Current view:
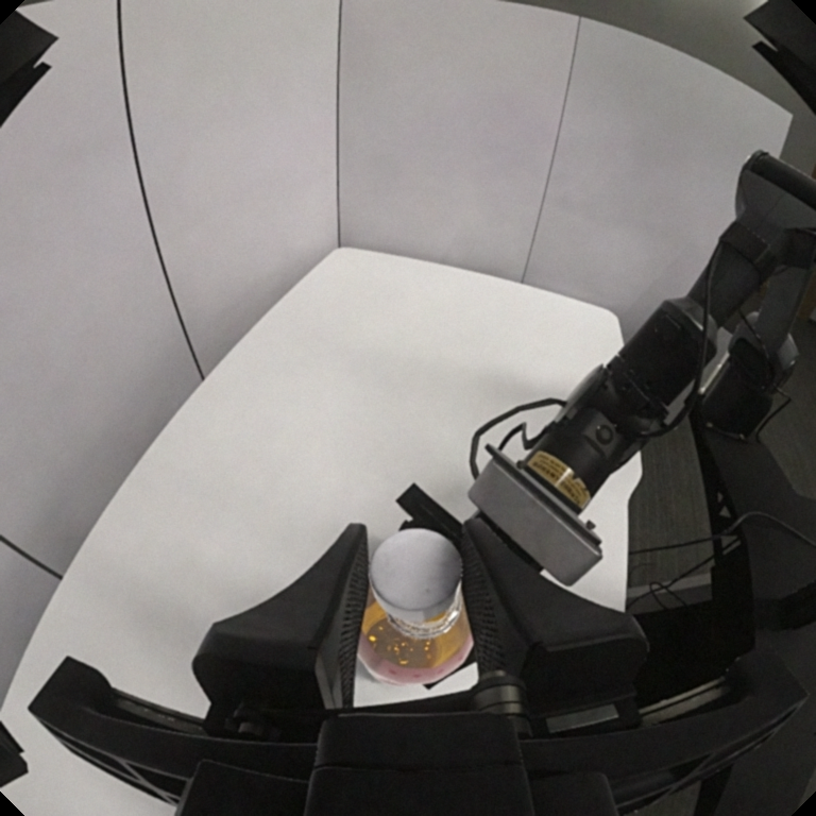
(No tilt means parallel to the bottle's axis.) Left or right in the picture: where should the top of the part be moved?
Right
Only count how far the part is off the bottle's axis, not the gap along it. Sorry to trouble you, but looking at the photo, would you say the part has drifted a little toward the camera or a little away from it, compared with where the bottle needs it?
away
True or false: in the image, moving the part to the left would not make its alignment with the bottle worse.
False
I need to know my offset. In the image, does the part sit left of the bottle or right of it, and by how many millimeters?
Left of it, 4.7 mm
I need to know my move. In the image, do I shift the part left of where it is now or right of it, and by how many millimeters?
Right of it, 4.7 mm
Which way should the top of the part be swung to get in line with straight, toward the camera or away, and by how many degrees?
Toward the camera, 5°
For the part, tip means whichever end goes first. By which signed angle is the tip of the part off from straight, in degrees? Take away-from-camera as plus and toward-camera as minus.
-5°
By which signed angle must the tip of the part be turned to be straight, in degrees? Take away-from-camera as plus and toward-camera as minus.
+5°
